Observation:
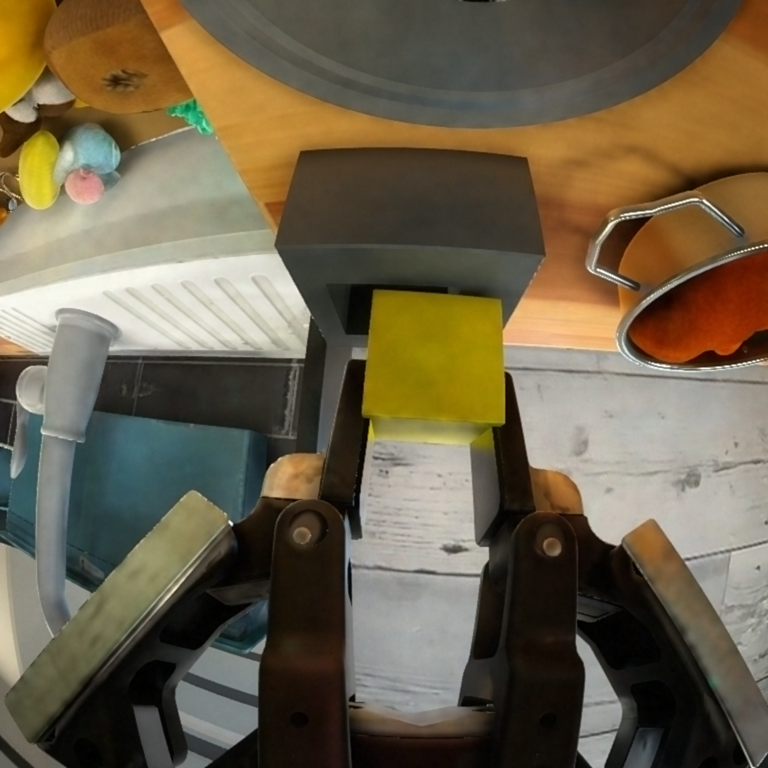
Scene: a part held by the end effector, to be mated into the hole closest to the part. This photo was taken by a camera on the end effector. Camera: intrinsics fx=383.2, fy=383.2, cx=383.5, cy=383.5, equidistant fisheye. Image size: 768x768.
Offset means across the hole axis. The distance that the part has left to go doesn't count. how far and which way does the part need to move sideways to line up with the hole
9.8 mm left
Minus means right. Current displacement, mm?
-9.8 mm
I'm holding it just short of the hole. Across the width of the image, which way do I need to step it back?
To the left.
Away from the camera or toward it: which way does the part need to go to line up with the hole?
away
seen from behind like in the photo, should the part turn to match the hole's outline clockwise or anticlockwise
anticlockwise
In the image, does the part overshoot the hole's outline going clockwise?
Yes.
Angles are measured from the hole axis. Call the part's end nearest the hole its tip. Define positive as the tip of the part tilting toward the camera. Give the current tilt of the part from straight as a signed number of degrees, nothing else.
-2
